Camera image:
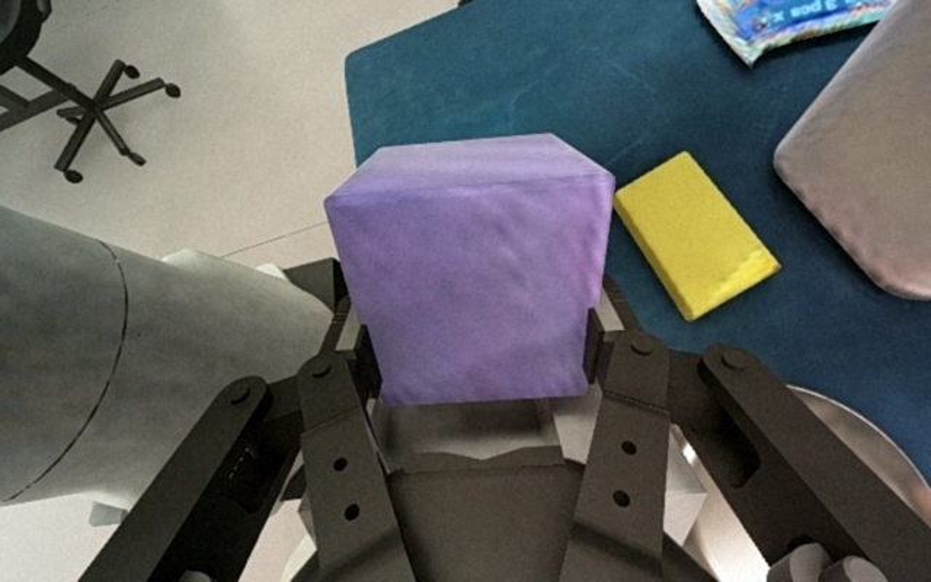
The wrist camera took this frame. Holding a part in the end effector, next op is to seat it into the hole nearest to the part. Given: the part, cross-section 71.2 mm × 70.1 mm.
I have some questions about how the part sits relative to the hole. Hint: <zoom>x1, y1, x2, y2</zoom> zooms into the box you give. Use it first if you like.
<zoom>200, 102, 680, 582</zoom>
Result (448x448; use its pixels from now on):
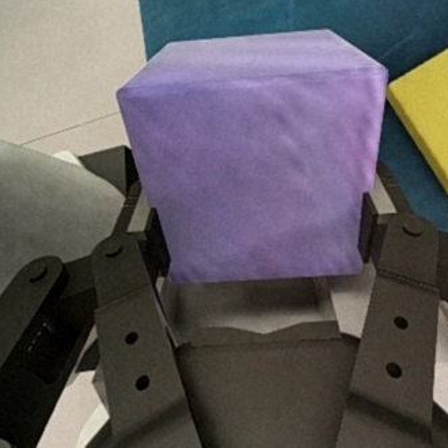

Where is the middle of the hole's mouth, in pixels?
(243, 263)

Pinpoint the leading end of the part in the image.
(261, 219)

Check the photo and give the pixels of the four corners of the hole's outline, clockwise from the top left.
(179, 219), (307, 212), (340, 329), (147, 338)

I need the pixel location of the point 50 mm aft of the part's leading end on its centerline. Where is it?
(253, 114)

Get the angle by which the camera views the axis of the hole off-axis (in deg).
46 degrees

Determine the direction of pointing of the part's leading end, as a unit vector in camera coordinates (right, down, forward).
[0.08, 0.85, 0.52]

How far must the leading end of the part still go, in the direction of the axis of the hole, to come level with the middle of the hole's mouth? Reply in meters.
0.019 m

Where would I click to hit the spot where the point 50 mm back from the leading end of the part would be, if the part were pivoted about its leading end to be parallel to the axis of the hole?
(256, 113)

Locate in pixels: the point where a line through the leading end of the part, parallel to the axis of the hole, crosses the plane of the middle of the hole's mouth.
(262, 252)

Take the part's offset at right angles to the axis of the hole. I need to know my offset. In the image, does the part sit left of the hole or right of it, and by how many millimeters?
Right of it, 9 mm

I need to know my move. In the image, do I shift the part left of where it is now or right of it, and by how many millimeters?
Left of it, 9 mm

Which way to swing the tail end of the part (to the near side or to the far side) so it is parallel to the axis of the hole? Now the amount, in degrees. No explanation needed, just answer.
far side, 1 degree

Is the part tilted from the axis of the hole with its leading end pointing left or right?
right

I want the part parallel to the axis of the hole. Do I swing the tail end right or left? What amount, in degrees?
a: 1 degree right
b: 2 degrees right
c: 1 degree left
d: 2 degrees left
b

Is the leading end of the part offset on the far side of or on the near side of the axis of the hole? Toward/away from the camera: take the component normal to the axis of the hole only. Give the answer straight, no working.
far side

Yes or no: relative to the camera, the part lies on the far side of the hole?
Yes

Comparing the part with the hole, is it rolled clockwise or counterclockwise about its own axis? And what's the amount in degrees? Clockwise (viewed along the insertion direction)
clockwise, 1 degree

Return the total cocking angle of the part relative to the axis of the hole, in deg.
2 degrees
